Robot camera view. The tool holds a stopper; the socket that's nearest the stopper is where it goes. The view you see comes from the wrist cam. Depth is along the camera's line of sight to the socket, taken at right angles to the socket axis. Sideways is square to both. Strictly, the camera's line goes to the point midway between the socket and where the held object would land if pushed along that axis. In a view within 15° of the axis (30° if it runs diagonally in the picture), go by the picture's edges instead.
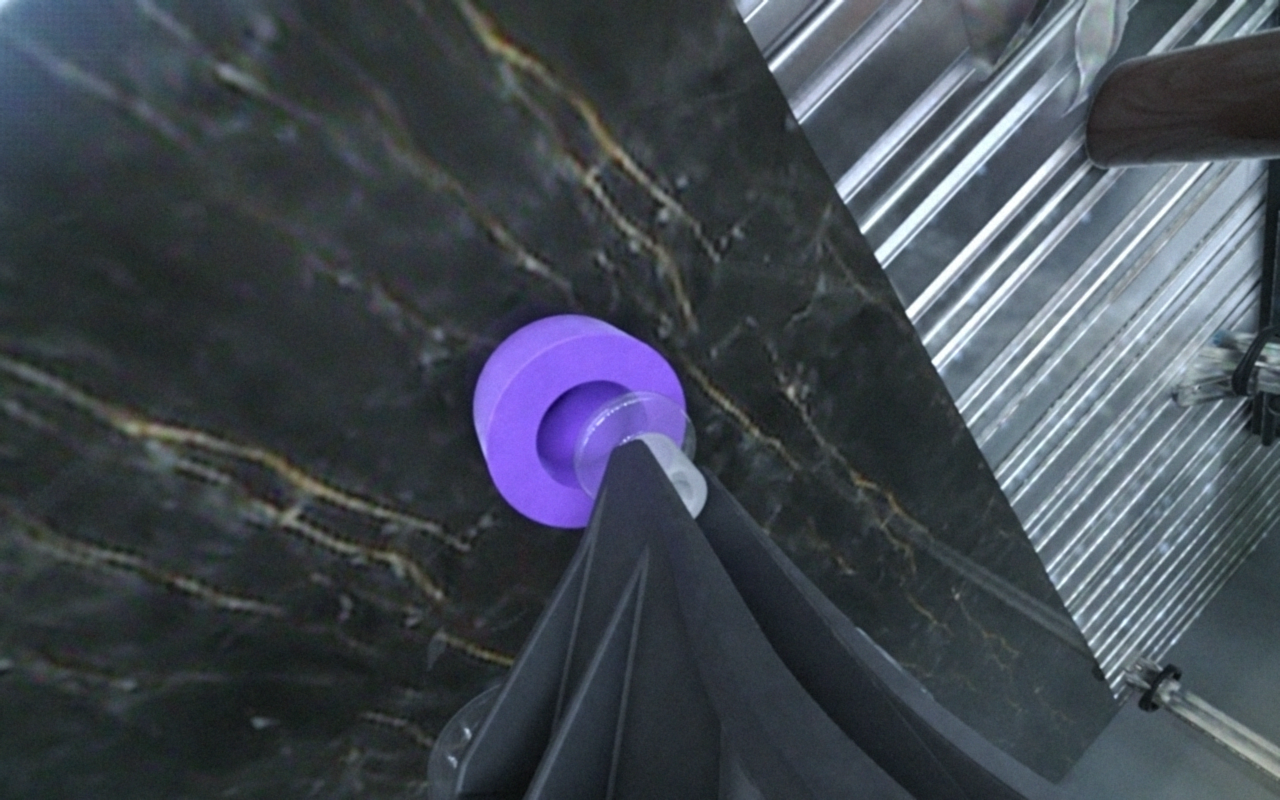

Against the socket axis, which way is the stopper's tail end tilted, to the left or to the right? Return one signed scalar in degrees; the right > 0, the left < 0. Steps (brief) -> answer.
Leading end at [632, 448]
10 mm back along its center line: [644, 463]
If it were straight, that would be at [646, 462]
The difference has a component of 1.9 px to the left
At about 3.52 px/mm, that's 1.9 / 3.52 = 0.5 mm
Its tail end leans asin(0.5 / 10) = 3° that way, so its leading end points to the right
Final answer: -3
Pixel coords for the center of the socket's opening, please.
[594, 436]
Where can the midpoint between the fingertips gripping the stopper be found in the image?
[658, 456]
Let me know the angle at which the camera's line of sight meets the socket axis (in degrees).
30°
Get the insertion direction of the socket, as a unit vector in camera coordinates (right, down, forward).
[-0.40, -0.32, 0.86]
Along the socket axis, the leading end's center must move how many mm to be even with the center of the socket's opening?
16.7 mm
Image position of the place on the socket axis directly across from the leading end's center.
[613, 458]
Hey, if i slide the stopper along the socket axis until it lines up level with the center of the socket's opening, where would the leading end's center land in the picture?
[612, 427]
